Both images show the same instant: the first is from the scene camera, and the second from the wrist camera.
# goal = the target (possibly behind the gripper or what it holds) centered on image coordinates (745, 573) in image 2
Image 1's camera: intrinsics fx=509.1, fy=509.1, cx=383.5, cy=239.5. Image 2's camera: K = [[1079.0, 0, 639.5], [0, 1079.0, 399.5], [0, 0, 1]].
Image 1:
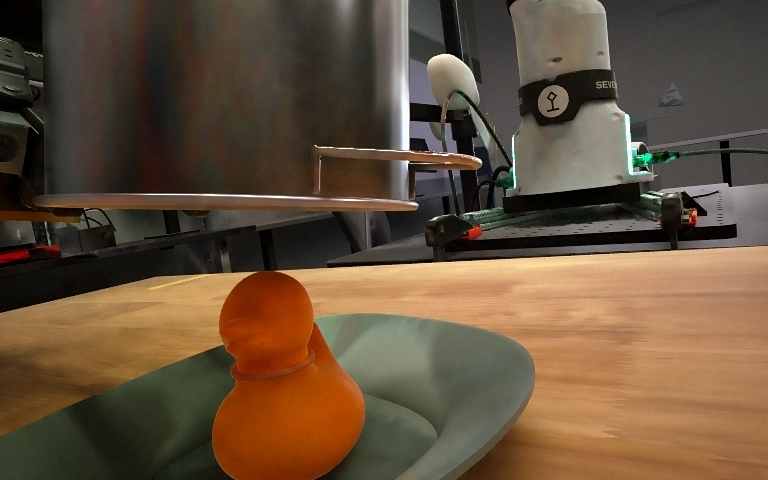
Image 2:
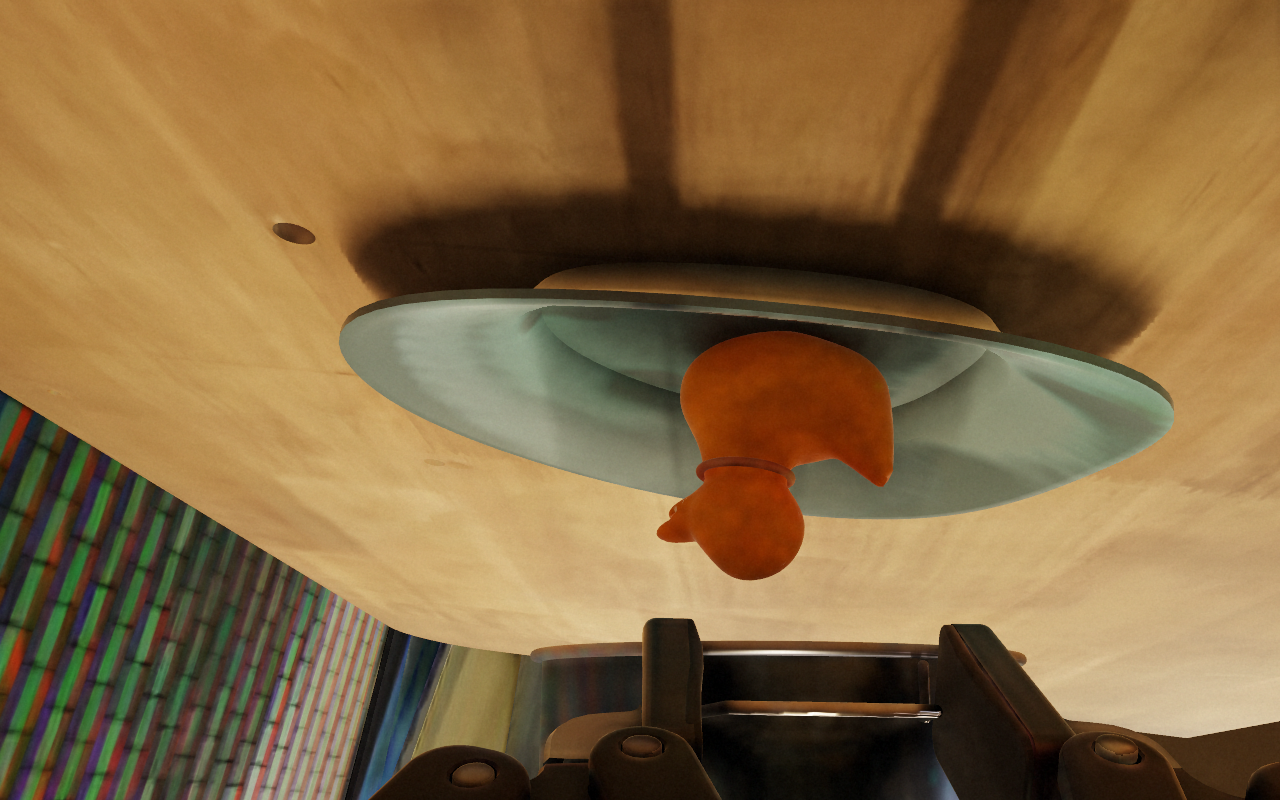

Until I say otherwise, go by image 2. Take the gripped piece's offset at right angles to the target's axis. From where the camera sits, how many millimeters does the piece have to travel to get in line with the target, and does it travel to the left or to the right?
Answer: 6.8 mm, to the left
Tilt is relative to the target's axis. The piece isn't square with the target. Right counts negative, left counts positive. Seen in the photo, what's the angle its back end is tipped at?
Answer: -6.3°
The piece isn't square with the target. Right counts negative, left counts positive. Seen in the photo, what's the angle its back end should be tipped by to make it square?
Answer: 6.3°
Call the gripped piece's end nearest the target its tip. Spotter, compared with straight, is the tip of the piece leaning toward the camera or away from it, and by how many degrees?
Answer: Toward the camera, 5.6°
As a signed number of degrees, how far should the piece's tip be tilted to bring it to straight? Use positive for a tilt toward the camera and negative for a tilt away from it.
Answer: -5.6°
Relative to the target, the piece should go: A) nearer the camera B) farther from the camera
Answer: B
